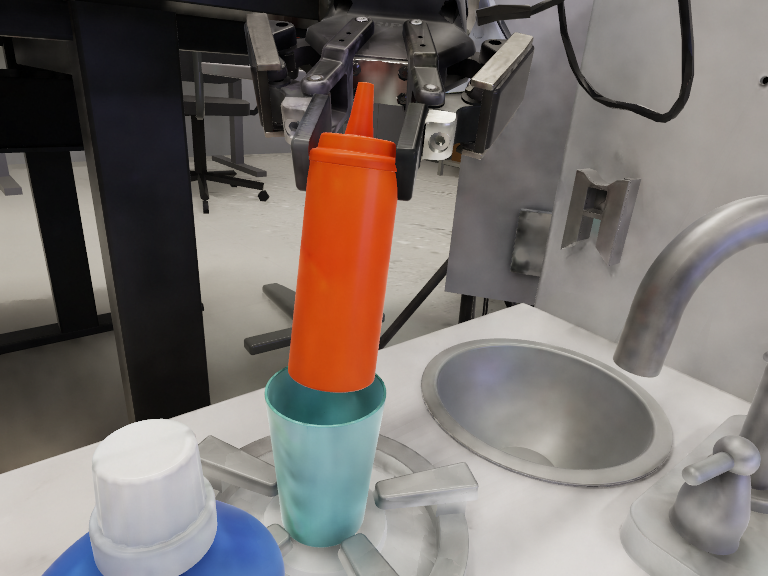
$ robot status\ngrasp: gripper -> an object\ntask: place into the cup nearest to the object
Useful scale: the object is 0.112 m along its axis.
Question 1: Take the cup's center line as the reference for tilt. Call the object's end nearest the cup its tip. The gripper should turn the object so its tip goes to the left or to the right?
So the tip goes to the right.
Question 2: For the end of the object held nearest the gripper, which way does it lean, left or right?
right
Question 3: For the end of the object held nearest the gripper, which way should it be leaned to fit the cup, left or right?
left
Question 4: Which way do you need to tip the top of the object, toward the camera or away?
toward
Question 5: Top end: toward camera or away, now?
away
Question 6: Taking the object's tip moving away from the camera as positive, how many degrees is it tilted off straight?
-9°
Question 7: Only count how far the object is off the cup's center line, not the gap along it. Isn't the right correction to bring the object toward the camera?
Yes
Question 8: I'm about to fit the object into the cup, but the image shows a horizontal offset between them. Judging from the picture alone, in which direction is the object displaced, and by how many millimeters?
Right, 1.9 mm.
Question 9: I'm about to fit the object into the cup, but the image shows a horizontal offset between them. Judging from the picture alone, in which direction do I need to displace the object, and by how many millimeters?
Left, 1.9 mm.
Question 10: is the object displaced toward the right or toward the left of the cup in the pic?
toward the right
